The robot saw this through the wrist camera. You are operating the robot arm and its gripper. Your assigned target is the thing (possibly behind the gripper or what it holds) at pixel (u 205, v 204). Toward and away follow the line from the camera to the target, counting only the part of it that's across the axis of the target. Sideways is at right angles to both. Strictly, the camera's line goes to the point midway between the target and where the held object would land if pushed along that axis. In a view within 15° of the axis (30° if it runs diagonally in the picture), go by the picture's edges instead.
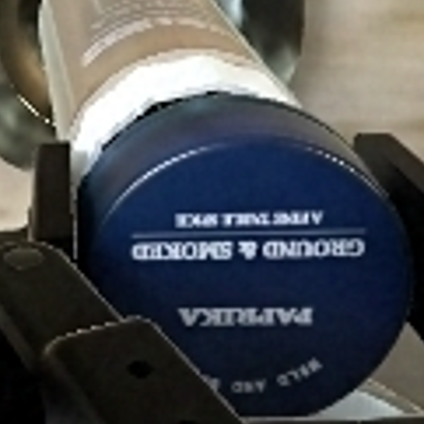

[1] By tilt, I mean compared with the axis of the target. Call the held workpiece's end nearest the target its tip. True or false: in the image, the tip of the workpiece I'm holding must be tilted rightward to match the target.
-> False

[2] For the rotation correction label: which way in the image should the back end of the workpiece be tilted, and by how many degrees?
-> Right, 2°

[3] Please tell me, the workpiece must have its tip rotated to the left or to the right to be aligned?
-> To the left.

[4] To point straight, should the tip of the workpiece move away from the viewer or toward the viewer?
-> toward

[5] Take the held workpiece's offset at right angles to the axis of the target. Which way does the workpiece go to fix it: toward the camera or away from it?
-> Toward the camera, 4 mm.

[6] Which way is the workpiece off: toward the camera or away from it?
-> Away from the camera, 4 mm.
